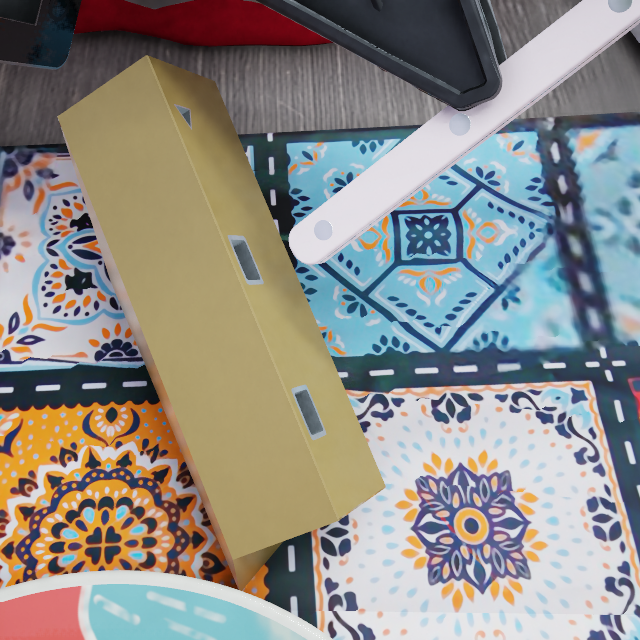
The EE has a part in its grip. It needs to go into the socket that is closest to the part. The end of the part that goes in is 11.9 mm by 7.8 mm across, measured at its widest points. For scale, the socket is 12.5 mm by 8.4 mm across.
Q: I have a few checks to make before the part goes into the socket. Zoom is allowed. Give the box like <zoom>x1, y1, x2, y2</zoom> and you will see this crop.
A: <zoom>200, 110, 480, 390</zoom>
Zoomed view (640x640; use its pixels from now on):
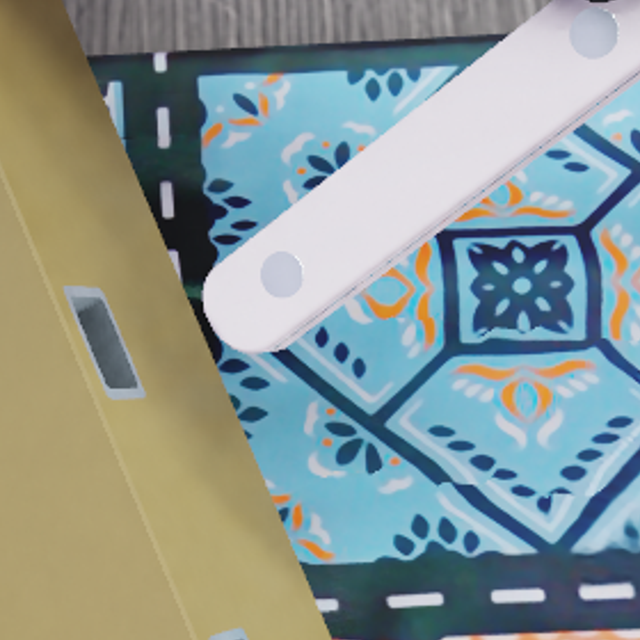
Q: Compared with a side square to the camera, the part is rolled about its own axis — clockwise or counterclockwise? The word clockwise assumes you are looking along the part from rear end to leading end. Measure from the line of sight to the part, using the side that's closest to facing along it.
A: clockwise
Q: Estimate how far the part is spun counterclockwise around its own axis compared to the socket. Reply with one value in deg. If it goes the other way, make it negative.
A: 3
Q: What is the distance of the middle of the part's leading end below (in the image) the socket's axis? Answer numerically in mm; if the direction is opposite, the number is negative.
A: 5
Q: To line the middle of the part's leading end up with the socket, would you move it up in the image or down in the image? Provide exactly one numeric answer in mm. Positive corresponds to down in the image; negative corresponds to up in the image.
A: -5
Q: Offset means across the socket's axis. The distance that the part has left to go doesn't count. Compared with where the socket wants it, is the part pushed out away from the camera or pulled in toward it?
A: Pushed out
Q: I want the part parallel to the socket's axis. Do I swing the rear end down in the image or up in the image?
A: down
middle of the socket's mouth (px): [104, 342]
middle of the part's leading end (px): [224, 328]
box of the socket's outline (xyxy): [68, 295, 139, 388]
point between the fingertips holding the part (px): [579, 8]
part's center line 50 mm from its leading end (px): [554, 73]
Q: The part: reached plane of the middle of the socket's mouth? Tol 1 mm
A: no
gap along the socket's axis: 14 mm
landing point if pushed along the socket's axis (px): [131, 376]
